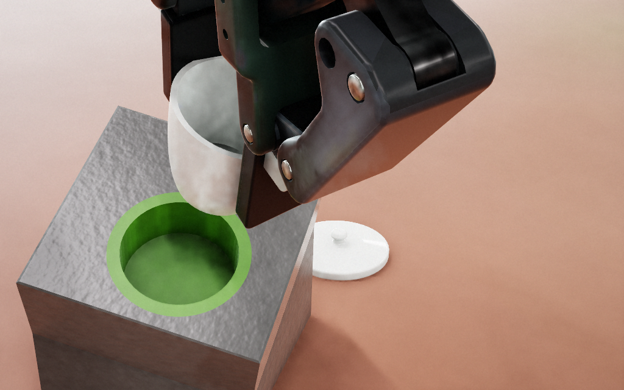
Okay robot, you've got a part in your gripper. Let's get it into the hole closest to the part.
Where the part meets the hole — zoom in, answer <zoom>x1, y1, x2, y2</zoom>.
<zoom>120, 60, 440, 380</zoom>
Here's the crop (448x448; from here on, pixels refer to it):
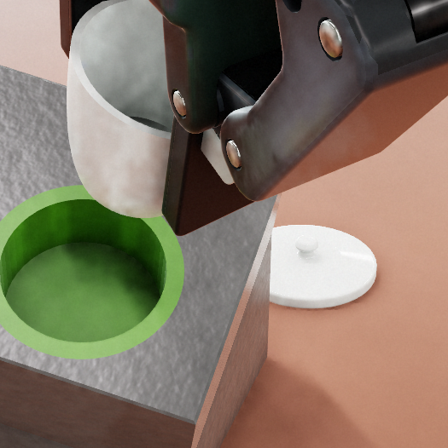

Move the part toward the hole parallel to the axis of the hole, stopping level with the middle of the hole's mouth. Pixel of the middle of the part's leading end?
(129, 253)

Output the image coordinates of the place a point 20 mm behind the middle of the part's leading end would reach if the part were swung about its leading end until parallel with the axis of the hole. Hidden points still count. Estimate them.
(138, 120)

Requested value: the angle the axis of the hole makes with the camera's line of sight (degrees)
30

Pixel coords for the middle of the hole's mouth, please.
(83, 268)

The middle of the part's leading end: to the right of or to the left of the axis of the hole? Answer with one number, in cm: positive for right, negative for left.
1.1

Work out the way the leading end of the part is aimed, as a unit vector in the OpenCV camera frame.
[-0.30, 0.62, 0.72]

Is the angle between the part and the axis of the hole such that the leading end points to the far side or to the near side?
near side

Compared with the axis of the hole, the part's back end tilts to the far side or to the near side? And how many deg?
6 degrees to the far side

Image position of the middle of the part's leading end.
(134, 172)

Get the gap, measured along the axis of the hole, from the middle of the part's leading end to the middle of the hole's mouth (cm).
3.6

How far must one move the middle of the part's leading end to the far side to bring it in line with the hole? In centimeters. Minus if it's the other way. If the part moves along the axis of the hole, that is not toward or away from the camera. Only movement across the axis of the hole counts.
-0.5

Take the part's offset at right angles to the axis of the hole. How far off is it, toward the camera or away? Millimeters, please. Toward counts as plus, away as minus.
-5 mm

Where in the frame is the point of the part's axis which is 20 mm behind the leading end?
(155, 114)
